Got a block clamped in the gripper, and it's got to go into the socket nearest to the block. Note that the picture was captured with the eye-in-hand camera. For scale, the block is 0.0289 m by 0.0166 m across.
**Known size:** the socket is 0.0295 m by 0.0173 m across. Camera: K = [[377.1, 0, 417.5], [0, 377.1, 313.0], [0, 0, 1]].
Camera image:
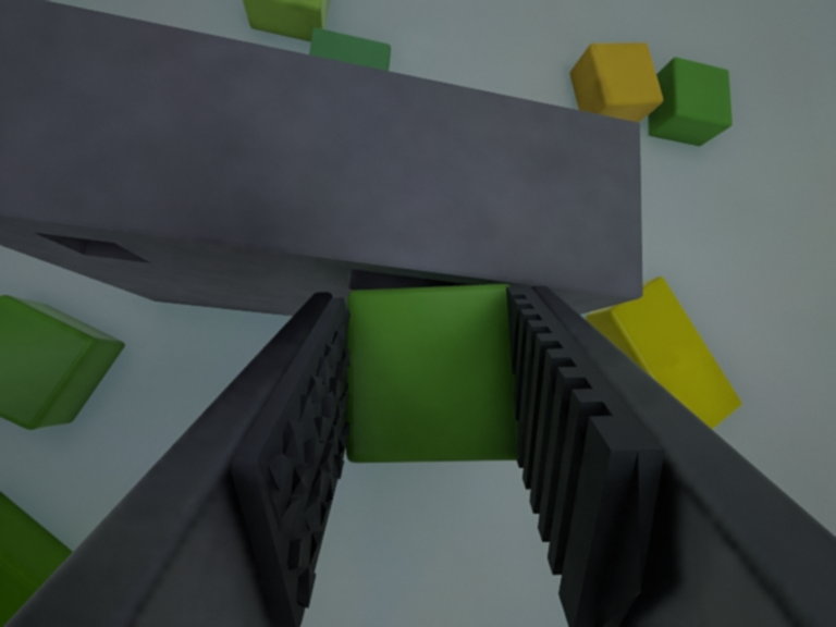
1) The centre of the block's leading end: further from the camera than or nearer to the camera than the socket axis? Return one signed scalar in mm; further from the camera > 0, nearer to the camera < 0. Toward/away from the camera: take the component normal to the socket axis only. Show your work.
Leading end at [430, 296], socket at [420, 289]
Gap along the axis ≈ 2.5 mm
Pushed straight in, it lands at [431, 283]
Its miss has a component of 6.3 px nearer to the camera
Scale that way ≈ 1.22 px/mm
Offset = 6.3 / 1.22 = 5.2 mm
Answer: -5.2

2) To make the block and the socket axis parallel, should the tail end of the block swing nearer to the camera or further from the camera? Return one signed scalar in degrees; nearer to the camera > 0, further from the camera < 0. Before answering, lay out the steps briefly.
If it were straight, the block would be seen about 77° from end-on
It's seen about 77° from end-on
Its tail end leans 77 - 77 = 0°
Answer: 0

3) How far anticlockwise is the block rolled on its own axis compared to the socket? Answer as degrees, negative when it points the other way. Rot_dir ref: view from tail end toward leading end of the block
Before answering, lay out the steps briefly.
Across its leading end, its midline runs from [356, 299] to [506, 293]
Matched to the socket, that would run from [354, 295] to [501, 296]
So it's rolled about 13° anticlockwise
Answer: 13

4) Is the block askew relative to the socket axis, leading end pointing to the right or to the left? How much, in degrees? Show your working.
Leading end at [430, 296]
20 mm back along its center line: [433, 402]
If it were straight, that would be at [421, 402]
The difference has a component of 12.4 px to the right
At about 5.48 px/mm, that's 12.4 / 5.48 = 2.3 mm
Its tail end leans asin(2.3 / 20) = 7° that way, so its leading end points to the left
Answer: Left, 7 deg

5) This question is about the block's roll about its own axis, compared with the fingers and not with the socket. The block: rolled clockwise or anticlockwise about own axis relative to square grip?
Anticlockwise
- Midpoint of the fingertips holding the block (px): [431, 350]
